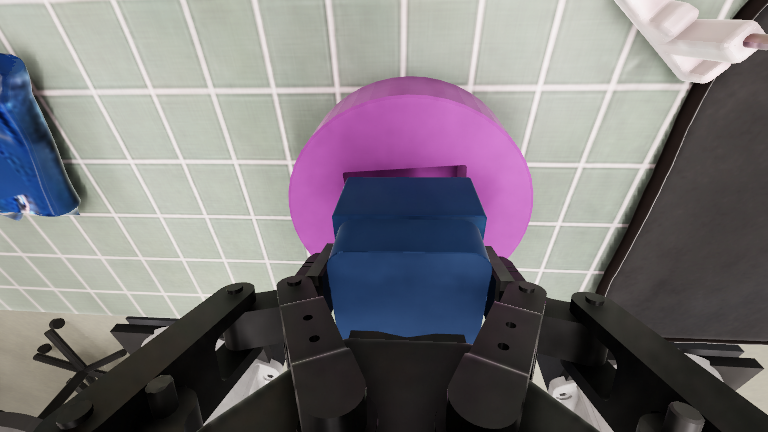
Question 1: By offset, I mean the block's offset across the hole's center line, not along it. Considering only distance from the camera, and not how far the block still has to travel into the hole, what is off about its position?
It is too close to the camera
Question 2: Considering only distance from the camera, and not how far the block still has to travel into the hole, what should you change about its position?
Move it farther from the camera
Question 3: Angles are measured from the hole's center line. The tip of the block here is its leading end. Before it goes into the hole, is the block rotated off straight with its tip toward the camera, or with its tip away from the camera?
It's rotated with its tip away from the camera.
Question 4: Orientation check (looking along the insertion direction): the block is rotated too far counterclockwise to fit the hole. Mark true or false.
False
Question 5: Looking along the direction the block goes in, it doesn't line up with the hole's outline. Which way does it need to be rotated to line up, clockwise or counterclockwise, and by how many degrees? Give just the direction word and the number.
counterclockwise 4
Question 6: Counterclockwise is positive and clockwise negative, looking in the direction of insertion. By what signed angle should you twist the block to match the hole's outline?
+4°
